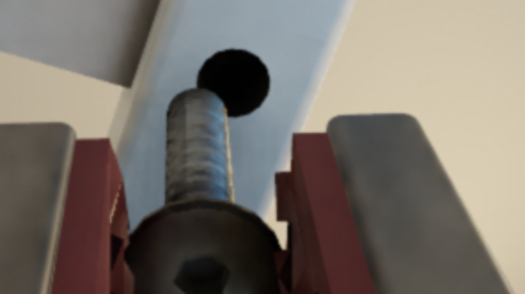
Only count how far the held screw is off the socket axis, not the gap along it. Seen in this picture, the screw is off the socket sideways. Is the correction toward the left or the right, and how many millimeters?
Toward the right, 3 mm

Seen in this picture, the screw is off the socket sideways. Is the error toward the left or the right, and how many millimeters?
Toward the left, 3 mm

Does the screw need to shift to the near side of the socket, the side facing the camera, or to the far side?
far

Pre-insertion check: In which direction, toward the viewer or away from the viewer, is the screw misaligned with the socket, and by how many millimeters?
Toward the viewer, 1 mm
